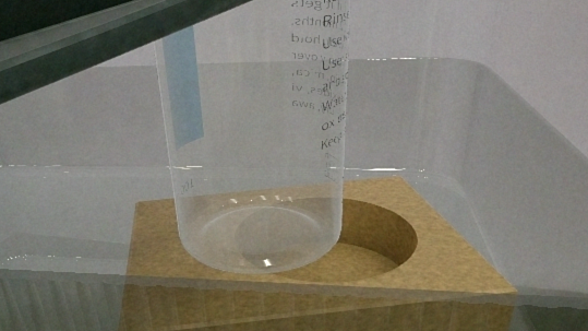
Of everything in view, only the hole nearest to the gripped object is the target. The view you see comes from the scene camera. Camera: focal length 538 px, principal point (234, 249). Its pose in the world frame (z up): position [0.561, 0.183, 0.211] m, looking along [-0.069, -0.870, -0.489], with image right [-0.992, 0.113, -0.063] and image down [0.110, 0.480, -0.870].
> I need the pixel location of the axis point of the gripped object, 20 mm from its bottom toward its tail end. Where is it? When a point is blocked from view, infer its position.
(256, 154)

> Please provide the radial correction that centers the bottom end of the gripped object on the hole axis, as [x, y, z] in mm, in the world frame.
[-15.6, -0.9, 0.0]

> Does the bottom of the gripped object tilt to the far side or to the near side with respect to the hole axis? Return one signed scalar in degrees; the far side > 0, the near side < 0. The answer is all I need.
+1

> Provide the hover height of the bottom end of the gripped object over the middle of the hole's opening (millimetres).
1.9

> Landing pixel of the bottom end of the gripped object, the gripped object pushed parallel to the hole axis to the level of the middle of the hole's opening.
(260, 242)

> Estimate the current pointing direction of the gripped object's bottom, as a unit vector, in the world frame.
[0.00, -0.01, -1.00]

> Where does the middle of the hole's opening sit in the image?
(323, 233)

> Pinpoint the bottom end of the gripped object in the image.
(259, 235)

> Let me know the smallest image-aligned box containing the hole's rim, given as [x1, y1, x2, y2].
[234, 197, 417, 282]

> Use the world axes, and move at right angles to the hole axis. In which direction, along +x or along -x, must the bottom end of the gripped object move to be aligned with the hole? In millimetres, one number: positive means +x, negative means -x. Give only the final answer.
-15.6

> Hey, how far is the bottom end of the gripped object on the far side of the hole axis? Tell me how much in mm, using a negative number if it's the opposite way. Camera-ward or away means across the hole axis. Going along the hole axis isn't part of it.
-4.0

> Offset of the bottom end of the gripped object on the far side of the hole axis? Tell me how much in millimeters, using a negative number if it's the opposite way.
-4.0

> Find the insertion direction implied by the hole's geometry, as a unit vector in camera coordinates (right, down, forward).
[0.06, 0.87, 0.49]
